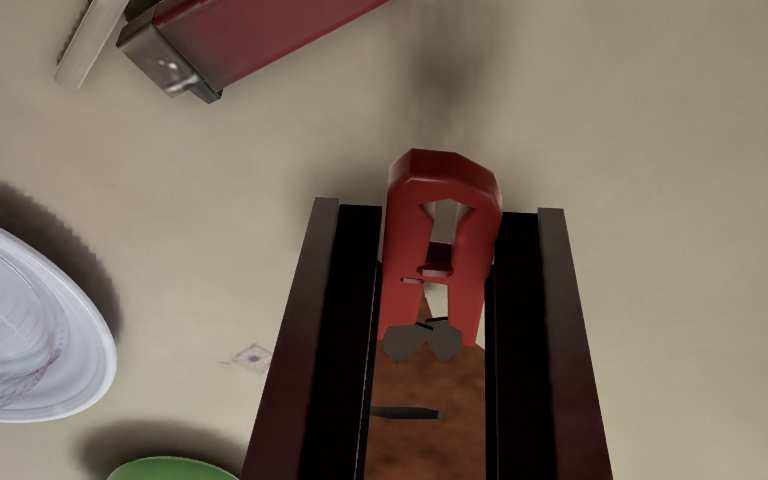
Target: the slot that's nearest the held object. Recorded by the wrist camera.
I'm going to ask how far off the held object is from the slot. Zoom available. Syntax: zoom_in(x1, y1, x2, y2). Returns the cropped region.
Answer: zoom_in(220, 110, 550, 440)
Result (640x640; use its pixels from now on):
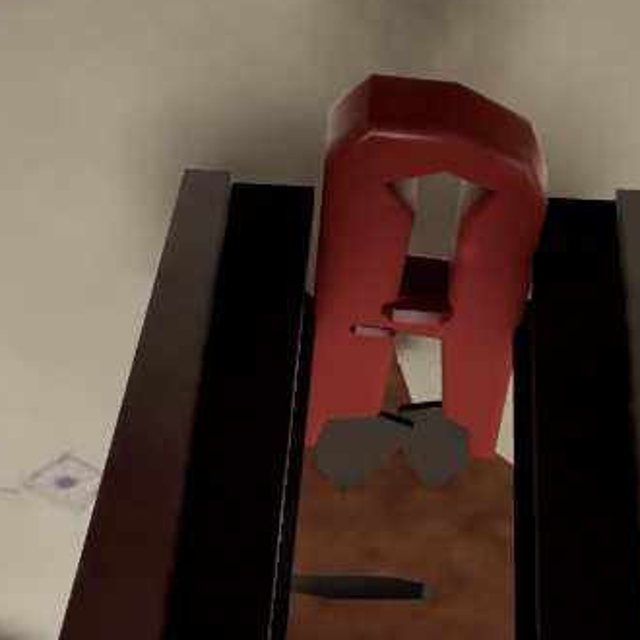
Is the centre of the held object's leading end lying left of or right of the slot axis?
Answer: Right
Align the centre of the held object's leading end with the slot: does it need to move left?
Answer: Yes
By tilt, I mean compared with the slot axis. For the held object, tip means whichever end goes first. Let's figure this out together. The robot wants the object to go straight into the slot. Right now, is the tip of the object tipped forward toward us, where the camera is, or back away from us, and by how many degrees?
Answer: Back away from us, 19 degrees.
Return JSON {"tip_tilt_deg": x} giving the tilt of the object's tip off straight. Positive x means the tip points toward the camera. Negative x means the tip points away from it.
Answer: {"tip_tilt_deg": -19}
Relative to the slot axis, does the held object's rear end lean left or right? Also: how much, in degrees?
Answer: 0 degrees
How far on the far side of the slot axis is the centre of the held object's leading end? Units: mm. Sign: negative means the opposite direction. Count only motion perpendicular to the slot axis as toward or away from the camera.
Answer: 5.4
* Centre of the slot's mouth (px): x=356, y=587
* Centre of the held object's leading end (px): x=385, y=491
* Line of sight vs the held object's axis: 16 degrees
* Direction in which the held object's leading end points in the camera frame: [-0.01, 0.42, 0.91]
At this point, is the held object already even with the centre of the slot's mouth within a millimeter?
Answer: No
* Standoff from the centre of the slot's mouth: 17.6 mm
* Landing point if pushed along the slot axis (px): x=374, y=558
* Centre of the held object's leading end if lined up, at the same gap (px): x=367, y=521
